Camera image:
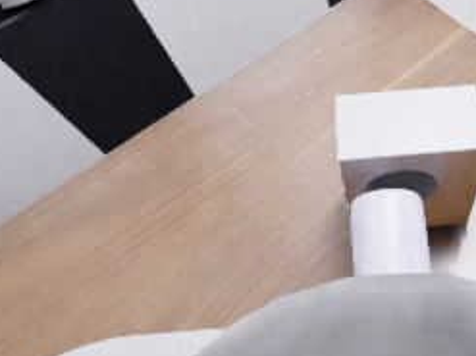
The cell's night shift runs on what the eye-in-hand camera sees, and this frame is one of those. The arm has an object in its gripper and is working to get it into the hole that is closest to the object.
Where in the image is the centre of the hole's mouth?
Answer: (401,189)

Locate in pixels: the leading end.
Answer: (386,202)

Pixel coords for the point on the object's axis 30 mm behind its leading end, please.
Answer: (391,260)

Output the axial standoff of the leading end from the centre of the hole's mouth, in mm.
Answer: 9.6 mm

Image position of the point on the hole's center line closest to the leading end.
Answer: (403,205)

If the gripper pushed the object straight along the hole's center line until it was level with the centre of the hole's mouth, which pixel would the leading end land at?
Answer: (384,186)

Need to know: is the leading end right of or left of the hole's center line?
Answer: Left

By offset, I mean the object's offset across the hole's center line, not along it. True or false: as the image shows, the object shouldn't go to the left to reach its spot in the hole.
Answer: True

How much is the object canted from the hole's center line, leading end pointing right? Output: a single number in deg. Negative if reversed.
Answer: 1

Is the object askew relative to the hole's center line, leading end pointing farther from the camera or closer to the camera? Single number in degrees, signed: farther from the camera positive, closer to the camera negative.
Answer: -5
